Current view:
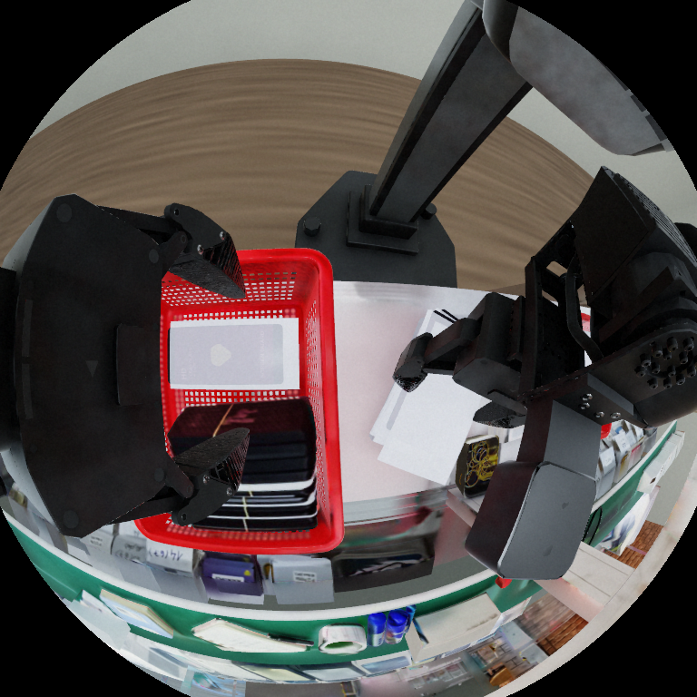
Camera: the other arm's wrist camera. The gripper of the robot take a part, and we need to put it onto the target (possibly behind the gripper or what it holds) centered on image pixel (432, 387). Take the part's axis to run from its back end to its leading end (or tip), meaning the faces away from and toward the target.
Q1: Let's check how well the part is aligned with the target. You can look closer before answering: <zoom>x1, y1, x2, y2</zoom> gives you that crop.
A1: <zoom>280, 230, 630, 580</zoom>
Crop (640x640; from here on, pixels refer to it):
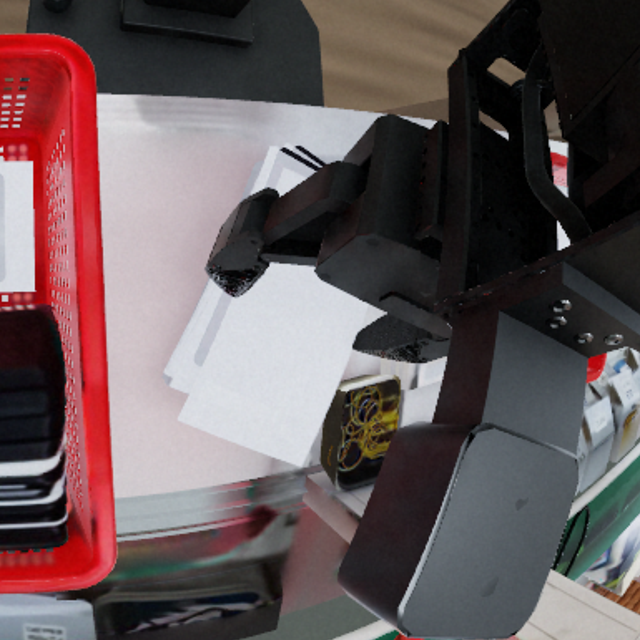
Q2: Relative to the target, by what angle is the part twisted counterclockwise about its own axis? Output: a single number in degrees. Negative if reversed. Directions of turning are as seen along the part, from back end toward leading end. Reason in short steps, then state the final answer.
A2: Across its leading end, its midline runs from (241, 445) to (340, 195)
Matched to the target, that would run from (243, 445) to (338, 194)
So it's rolled about 1° clockwise
So: -1
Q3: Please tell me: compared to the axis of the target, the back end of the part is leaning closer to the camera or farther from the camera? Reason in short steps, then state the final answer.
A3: If it were straight, the part would be seen about 32° from end-on
It's seen about 19° from end-on
Its back end leans 32 - 19 = 13° closer to the camera, so its leading end points farther from the camera
So: closer
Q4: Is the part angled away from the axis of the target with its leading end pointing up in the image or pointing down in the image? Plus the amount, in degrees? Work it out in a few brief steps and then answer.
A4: Leading end at (297, 317)
10 mm back along its center line: (302, 317)
If it were straight, that would be at (305, 319)
The difference has a component of 1.8 px up in the image
At about 1.63 px/mm, that's 1.8 / 1.63 = 1.1 mm
Its back end leans asin(1.1 / 10) = 6° that way, so its leading end points down in the image
So: 6° down
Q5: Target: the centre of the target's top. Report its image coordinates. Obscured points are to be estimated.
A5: (278, 289)
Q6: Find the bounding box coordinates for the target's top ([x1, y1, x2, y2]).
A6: [169, 145, 365, 424]
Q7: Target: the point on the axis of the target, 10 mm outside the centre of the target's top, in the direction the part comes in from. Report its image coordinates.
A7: (285, 290)
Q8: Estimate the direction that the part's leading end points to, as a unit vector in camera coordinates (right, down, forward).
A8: [0.02, 0.21, 0.98]
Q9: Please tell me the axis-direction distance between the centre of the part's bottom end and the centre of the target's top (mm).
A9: 26.8
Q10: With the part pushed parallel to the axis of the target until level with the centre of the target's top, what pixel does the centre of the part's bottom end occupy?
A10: (277, 312)
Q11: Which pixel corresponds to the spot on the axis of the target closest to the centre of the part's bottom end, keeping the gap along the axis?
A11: (298, 292)
